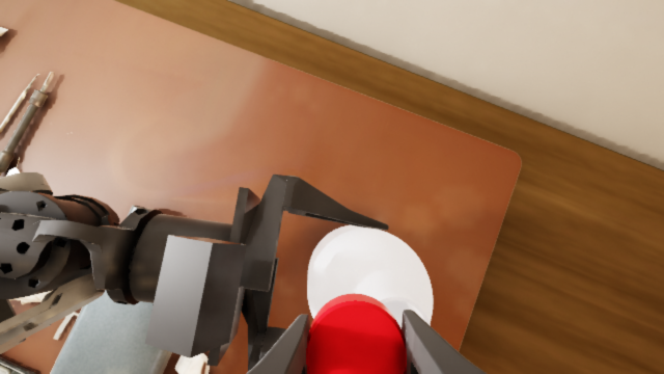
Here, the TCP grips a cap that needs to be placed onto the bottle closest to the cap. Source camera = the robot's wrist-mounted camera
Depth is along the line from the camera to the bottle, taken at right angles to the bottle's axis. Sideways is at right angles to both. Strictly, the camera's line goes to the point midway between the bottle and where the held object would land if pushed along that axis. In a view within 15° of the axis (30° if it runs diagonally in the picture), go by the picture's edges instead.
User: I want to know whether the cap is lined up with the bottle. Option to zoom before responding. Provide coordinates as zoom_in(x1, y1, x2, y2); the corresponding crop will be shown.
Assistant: zoom_in(180, 74, 480, 374)
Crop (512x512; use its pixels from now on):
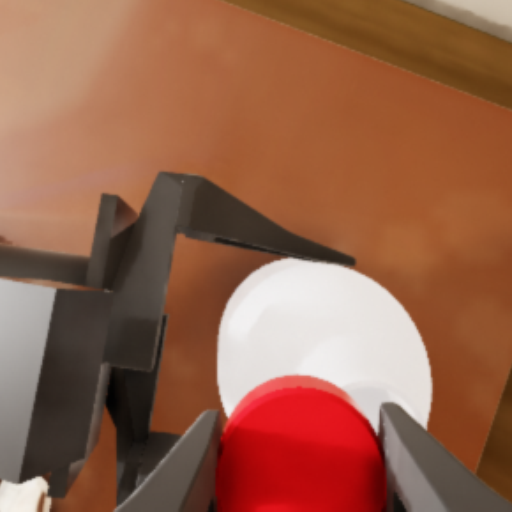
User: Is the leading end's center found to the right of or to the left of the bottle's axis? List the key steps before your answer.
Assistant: Leading end at (298, 456), bottle at (369, 441)
Gap along the axis ≈ 6.0 mm
Pushed straight on, it lands at (296, 447)
Its miss has a component of 69.1 px left
Scale that way ≈ 4.82 px/mm
Offset = 69.1 / 4.82 = 14.3 mm
=> left
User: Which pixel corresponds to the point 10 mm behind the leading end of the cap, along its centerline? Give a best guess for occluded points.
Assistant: (300, 471)
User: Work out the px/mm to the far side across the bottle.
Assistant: 5.1
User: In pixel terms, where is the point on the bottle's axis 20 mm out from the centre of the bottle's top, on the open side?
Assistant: (392, 474)
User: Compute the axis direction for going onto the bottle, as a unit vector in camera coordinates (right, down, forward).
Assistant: [-0.01, 0.14, 0.99]
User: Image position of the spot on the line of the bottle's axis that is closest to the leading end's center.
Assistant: (375, 450)
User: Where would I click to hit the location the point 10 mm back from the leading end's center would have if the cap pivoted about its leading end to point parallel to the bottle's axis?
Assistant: (302, 473)
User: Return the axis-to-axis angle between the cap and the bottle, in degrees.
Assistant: 3
